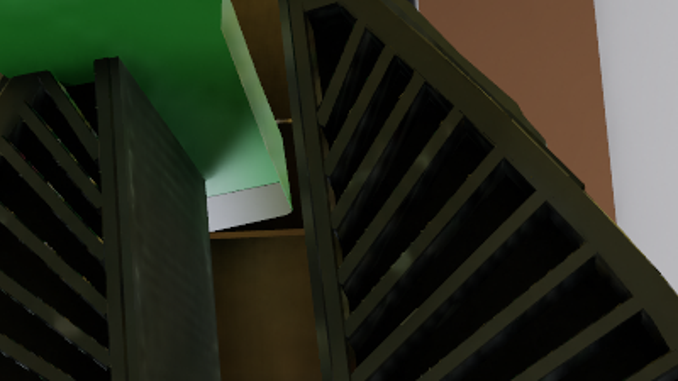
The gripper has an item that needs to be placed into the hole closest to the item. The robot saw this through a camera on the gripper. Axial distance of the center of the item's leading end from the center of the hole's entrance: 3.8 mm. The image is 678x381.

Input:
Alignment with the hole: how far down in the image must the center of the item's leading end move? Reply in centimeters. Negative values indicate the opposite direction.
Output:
-0.1
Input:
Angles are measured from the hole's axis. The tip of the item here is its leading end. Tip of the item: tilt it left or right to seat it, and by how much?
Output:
Left by 10°
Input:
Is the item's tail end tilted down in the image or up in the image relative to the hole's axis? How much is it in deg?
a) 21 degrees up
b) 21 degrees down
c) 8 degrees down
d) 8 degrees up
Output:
a
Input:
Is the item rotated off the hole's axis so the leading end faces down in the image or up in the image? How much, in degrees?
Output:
21 degrees down
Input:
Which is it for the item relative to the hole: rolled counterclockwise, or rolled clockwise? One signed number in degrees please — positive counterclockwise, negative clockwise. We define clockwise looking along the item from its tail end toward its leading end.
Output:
6
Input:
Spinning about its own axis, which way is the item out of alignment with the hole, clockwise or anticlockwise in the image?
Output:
It's out anticlockwise.
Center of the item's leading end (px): [219, 195]
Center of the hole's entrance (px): [238, 179]
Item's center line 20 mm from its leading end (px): [174, 110]
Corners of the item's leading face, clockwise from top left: [152, 171], [278, 148], [288, 220], [158, 243]
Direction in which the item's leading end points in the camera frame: [0.20, 0.51, 0.84]
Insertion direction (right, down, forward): [0.02, 0.17, 0.99]
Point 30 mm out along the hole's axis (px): [241, 184]
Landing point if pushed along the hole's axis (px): [219, 194]
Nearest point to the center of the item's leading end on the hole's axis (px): [238, 179]
